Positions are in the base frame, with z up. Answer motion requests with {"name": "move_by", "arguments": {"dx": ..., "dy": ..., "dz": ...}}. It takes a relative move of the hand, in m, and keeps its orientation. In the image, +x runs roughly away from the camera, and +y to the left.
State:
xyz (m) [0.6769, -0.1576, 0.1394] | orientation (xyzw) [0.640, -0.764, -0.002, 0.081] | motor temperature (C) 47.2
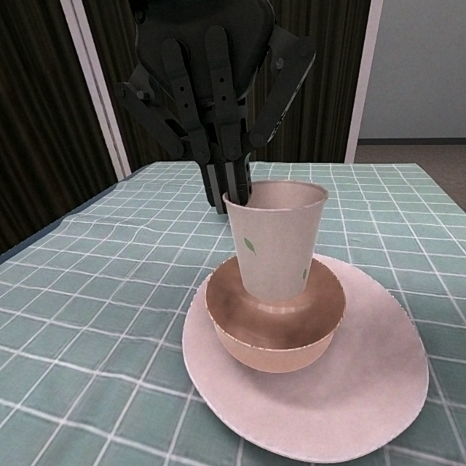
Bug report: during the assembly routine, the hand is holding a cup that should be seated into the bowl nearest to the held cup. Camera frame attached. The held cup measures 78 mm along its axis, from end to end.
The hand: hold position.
{"name": "move_by", "arguments": {"dx": 0.0000, "dy": 0.0000, "dz": 0.0000}}

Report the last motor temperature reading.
47.2 C
